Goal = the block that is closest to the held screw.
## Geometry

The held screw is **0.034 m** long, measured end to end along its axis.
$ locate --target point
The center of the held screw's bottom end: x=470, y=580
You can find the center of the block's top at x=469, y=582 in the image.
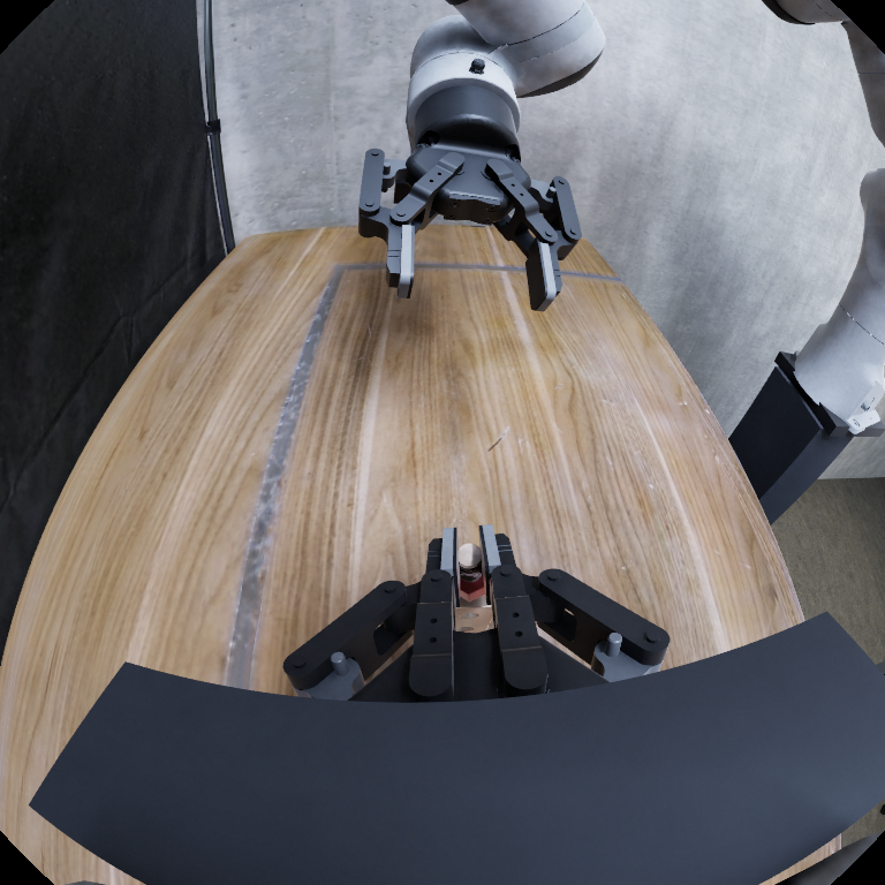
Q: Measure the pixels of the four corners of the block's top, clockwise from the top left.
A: x=441, y=558, x=494, y=557, x=499, y=606, x=443, y=608
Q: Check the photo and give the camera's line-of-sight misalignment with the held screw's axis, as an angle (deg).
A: 22°
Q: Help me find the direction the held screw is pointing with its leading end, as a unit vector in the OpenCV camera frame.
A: [0.08, 0.67, 0.74]
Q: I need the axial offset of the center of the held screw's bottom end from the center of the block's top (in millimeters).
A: 4.0 mm
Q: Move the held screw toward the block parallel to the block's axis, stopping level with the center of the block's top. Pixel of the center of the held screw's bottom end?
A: x=470, y=583
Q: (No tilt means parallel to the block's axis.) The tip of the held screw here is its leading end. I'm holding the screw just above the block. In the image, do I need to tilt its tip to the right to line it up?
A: No
